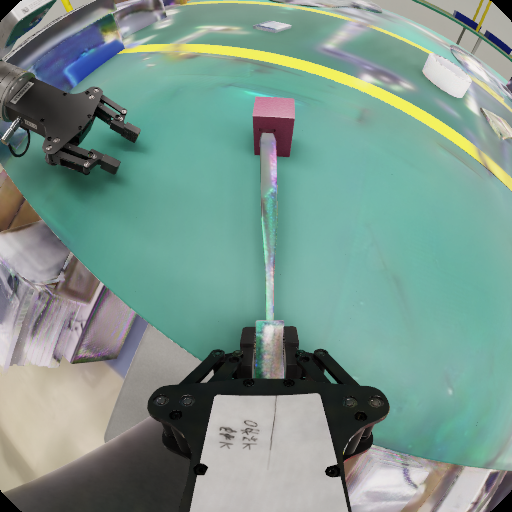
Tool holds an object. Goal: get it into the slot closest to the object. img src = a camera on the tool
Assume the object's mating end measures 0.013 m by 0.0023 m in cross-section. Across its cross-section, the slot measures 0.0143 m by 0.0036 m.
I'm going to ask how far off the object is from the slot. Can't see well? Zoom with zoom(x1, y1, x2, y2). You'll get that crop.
zoom(220, 90, 320, 190)
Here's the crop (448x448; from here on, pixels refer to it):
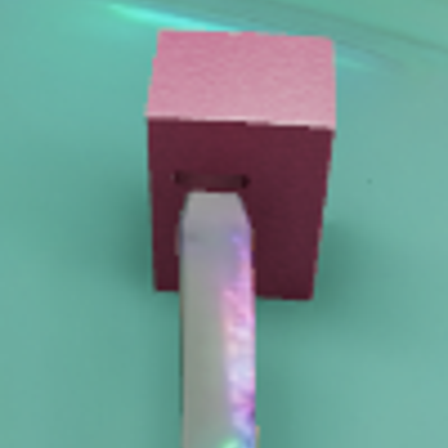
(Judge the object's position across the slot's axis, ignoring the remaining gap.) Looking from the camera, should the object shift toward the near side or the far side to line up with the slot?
Far side
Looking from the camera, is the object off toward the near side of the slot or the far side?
Near side
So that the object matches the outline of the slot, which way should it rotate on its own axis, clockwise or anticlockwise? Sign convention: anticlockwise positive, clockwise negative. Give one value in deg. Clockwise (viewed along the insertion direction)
7
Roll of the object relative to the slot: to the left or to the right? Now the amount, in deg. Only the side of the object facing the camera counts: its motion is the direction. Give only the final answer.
7 degrees right
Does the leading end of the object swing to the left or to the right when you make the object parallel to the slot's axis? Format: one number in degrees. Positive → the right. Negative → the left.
5
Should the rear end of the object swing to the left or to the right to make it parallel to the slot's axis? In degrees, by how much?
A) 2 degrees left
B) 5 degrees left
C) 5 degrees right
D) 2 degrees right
B
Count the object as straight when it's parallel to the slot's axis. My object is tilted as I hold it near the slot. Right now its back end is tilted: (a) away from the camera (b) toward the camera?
a
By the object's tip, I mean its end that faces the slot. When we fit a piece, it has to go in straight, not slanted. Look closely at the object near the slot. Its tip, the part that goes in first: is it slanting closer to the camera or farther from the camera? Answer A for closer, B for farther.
A
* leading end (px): (213, 195)
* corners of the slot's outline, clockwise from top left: (172, 171), (248, 175), (248, 189), (172, 185)
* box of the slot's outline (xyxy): [172, 171, 248, 189]
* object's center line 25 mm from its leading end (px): (216, 300)
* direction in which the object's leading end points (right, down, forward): [0.01, -0.97, 0.24]
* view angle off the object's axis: 47 degrees
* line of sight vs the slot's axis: 42 degrees
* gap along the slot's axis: 6.7 mm
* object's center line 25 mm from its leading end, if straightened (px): (205, 293)
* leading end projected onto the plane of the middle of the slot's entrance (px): (215, 172)
